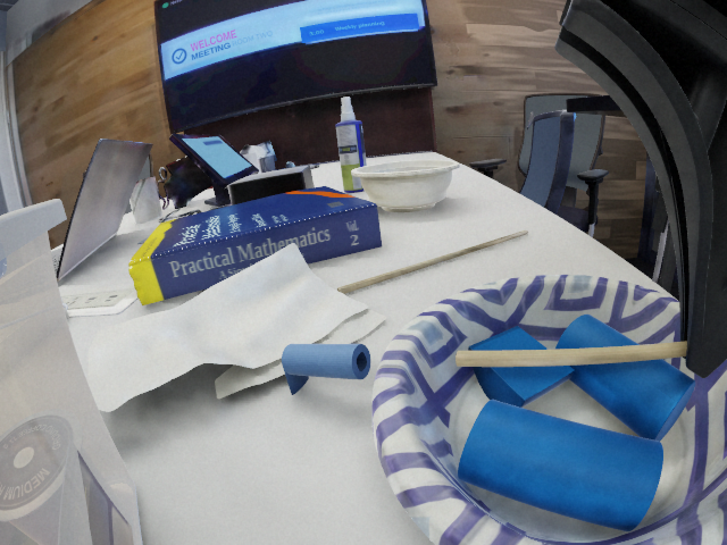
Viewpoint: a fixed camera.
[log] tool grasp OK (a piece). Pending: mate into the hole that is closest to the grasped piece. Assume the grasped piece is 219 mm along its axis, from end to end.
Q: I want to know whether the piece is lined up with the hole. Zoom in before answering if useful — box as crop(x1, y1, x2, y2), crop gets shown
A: crop(330, 250, 540, 460)
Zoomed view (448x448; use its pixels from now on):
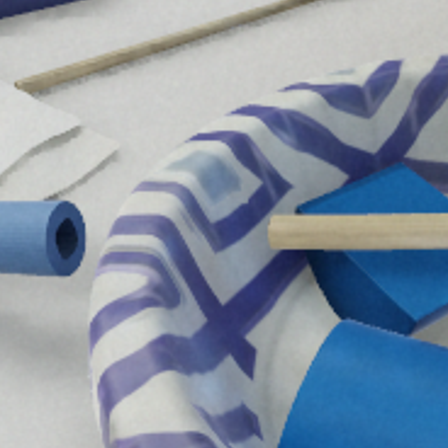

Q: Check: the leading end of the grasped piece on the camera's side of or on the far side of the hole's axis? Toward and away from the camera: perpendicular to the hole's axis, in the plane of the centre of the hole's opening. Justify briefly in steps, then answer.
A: Leading end at [271, 231], hole at [66, 238]
Gap along the axis ≈ 39.6 mm
Pushed straight in, it lands at [73, 232]
Its miss has a component of 6.2 px away from the camera
Scale that way ≈ 2.75 px/mm
Offset = 6.2 / 2.75 = 2.3 mm
=> far side

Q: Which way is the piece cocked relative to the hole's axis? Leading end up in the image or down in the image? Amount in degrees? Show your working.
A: Leading end at [271, 231]
20 mm back along its center line: [387, 232]
If it were straight, that would be at [386, 227]
The difference has a component of 5.1 px down in the image
At about 6.07 px/mm, that's 5.1 / 6.07 = 0.8 mm
Its rear end leans asin(0.8 / 20) = 2° that way, so its leading end points up in the image
=> up, 2°

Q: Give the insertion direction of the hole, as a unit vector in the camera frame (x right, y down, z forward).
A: [-0.85, 0.12, 0.52]

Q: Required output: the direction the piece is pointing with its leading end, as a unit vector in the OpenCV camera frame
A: [-0.87, 0.06, 0.48]
